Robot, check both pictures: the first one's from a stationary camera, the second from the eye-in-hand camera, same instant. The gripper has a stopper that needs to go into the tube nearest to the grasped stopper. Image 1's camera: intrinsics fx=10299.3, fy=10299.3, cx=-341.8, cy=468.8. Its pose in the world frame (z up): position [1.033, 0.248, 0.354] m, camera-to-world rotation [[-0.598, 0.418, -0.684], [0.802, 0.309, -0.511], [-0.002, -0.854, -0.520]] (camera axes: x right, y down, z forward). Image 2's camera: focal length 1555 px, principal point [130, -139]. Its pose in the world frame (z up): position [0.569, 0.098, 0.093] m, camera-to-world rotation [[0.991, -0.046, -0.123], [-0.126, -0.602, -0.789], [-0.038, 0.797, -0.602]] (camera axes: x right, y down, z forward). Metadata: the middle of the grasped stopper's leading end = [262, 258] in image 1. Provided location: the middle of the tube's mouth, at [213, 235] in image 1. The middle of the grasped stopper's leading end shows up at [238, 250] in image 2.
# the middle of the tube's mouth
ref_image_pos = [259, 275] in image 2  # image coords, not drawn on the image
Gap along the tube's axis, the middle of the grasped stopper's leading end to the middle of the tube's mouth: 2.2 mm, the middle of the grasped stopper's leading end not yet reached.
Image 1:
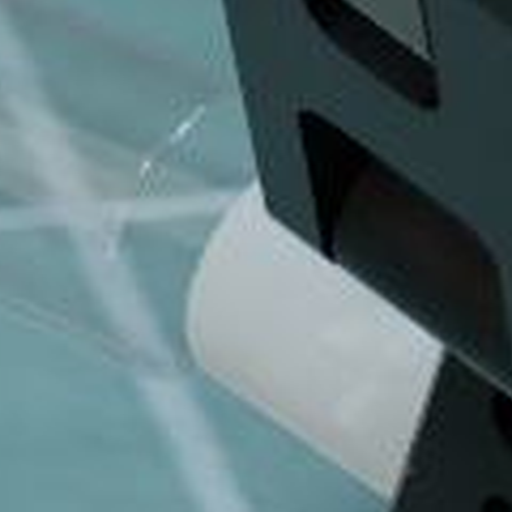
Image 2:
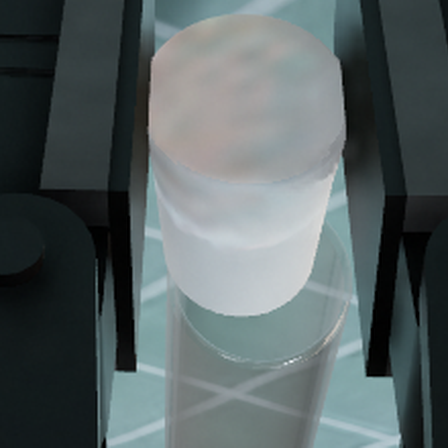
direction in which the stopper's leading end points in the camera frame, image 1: [-0.73, -0.46, 0.50]
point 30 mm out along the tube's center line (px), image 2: [276, 147]
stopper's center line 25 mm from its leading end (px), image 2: [245, 112]
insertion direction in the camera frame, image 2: [0.02, 0.60, 0.80]
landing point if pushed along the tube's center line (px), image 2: [237, 259]
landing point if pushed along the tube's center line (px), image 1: [236, 247]

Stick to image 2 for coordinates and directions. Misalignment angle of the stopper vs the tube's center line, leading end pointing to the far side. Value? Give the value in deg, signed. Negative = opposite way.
-7

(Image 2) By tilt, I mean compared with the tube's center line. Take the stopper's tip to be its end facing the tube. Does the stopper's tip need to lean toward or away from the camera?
It needs to lean away from the camera.

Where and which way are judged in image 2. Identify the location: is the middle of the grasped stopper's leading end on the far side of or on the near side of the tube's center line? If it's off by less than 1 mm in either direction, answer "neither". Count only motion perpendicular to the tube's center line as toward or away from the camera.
far side

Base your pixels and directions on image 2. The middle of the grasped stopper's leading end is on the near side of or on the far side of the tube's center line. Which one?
far side

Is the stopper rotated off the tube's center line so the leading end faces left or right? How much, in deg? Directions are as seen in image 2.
right, 2°

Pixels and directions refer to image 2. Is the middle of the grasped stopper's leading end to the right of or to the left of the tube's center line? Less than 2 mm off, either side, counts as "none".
left

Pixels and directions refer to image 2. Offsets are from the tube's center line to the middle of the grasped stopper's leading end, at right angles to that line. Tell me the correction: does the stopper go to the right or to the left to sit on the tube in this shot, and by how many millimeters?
To the right, 2 millimeters
